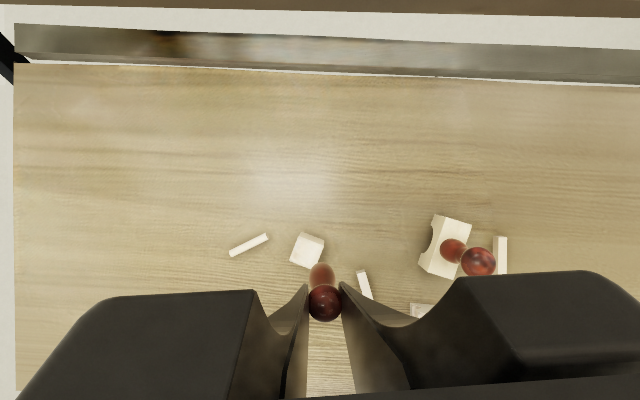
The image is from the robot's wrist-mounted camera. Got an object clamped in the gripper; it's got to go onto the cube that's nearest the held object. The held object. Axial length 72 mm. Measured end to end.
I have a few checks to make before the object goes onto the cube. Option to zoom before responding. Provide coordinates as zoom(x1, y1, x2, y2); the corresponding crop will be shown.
zoom(250, 190, 400, 340)
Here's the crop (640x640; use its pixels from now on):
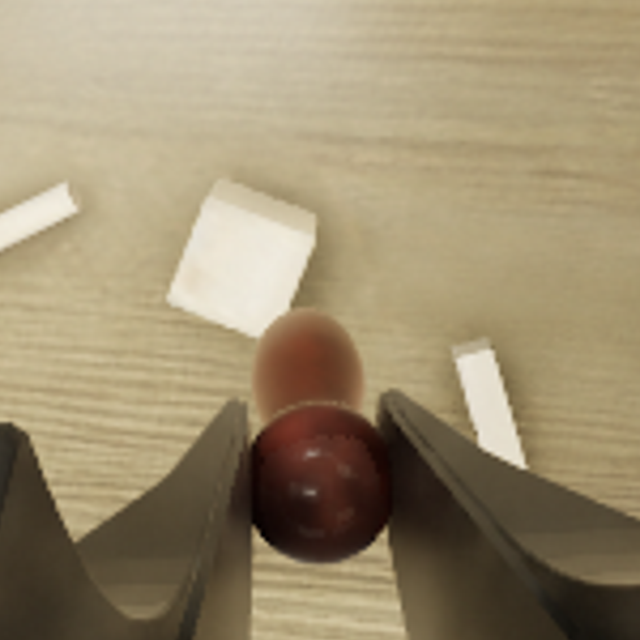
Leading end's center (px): [305, 356]
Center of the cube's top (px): [240, 271]
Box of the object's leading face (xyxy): [256, 306, 354, 406]
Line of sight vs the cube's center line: 15.6°
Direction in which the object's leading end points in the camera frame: [-0.03, 0.05, 1.00]
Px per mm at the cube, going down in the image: 4.0
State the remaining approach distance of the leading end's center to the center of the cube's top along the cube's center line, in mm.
Unclear from this far: probably 51 to 79 mm. A closer look would help.
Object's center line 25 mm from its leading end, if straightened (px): [301, 411]
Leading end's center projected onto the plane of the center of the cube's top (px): [311, 255]
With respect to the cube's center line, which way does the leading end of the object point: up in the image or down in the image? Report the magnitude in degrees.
5.6° down
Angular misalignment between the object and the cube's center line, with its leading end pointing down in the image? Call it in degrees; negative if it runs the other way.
5.6
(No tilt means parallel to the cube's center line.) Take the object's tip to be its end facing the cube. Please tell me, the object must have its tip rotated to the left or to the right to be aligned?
To the right.
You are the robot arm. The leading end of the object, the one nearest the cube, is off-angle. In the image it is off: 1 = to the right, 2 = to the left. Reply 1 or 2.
2
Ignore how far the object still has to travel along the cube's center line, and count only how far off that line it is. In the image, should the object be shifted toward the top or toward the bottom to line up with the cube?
Toward the bottom
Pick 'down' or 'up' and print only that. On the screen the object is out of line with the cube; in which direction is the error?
up
